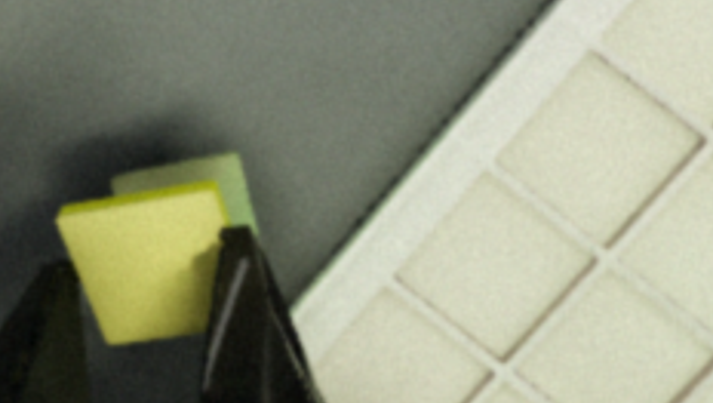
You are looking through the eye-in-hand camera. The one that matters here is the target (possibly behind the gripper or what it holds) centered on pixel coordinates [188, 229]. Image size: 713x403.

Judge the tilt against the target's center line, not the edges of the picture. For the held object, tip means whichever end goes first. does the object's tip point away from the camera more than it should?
no
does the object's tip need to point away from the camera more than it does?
yes
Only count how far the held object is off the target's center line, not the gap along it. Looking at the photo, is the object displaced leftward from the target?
Yes
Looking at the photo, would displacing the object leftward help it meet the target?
No
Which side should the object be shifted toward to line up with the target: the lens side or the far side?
the far side
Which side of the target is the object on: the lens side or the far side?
the lens side
